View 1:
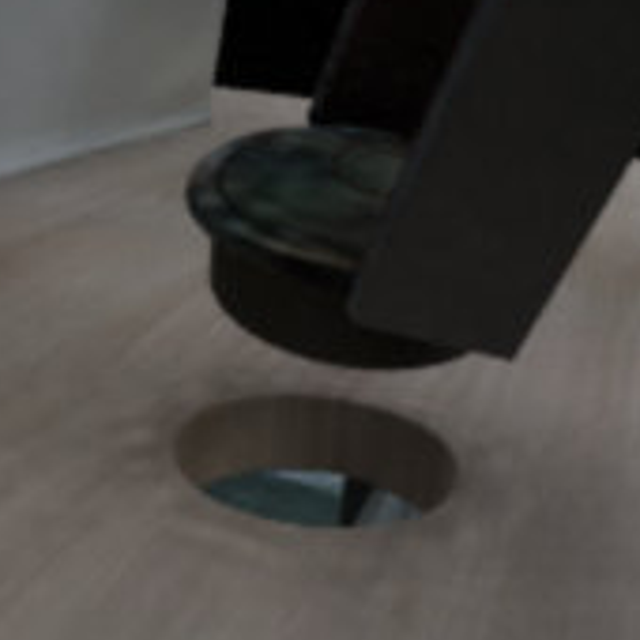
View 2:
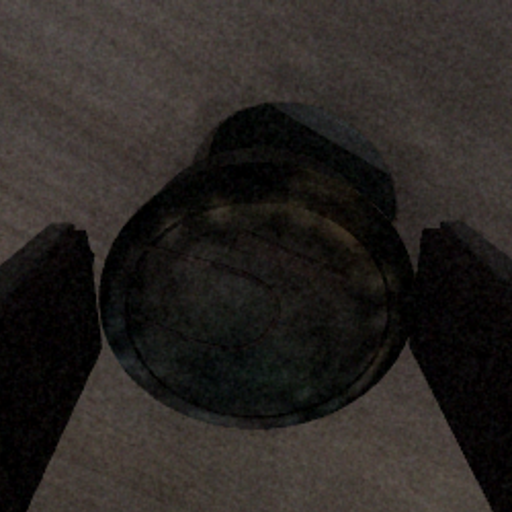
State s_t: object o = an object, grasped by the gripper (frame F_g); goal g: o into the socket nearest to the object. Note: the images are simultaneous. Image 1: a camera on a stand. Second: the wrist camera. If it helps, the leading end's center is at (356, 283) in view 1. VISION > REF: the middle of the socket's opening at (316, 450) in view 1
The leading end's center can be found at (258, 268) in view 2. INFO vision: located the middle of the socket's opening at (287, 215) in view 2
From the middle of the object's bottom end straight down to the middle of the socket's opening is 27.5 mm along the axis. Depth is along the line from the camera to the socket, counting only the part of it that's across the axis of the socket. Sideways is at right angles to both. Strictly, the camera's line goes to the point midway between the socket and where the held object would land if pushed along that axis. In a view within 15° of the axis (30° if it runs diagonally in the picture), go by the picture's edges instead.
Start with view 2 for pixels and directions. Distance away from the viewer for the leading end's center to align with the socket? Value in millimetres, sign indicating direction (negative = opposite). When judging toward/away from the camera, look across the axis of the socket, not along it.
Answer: 2.8

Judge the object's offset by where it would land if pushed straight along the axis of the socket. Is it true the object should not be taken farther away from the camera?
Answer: No

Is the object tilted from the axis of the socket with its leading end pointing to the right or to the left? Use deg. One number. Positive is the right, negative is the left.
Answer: -14
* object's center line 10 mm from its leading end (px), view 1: (367, 222)
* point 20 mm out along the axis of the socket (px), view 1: (330, 329)
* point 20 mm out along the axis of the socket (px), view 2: (265, 261)
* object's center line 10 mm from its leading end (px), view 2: (259, 301)
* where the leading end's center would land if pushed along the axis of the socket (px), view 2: (290, 202)
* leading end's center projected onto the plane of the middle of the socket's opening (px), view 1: (334, 452)

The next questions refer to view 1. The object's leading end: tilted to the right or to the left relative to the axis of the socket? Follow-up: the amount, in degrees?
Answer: 2 degrees left

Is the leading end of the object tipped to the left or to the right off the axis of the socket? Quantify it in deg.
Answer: 2 degrees left

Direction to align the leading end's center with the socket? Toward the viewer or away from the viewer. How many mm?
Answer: 0.1 mm toward
